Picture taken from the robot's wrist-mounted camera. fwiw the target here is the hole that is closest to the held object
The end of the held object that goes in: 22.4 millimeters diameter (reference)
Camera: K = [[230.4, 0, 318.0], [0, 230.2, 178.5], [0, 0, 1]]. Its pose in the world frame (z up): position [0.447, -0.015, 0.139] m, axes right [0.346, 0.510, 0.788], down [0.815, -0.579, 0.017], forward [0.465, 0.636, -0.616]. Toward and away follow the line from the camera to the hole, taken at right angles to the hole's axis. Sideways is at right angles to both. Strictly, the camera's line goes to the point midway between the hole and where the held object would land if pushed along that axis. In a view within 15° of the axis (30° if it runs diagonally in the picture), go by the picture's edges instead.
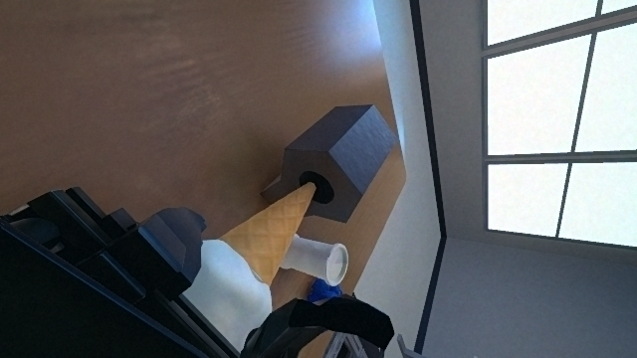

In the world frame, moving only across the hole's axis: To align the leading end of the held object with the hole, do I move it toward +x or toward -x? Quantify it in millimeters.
+x, 5.2 mm

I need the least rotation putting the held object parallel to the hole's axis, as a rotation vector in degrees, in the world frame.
[-4, 0, -2]

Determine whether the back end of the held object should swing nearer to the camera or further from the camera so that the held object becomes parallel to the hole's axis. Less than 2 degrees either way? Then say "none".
nearer

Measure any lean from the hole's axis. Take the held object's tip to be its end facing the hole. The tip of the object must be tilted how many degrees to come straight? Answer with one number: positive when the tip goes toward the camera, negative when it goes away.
-4.3°

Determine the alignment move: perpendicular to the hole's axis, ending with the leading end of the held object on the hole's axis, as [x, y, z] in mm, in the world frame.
[5.2, 0.0, -2.8]

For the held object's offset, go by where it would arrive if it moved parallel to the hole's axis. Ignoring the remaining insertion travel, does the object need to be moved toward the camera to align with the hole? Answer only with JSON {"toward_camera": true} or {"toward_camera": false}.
{"toward_camera": false}

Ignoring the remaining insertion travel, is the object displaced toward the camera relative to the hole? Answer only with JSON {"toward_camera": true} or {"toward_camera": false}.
{"toward_camera": true}

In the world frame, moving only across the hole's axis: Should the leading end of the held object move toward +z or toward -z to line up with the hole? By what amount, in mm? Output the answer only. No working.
-z, 2.8 mm

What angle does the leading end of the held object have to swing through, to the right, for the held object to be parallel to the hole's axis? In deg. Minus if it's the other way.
-0.4
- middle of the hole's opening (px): (316,188)
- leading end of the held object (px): (313,184)
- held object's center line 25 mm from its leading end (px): (283,217)
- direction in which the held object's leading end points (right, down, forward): [0.54, -0.61, 0.58]
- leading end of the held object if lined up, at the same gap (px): (312,192)
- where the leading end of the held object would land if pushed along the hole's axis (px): (316,180)
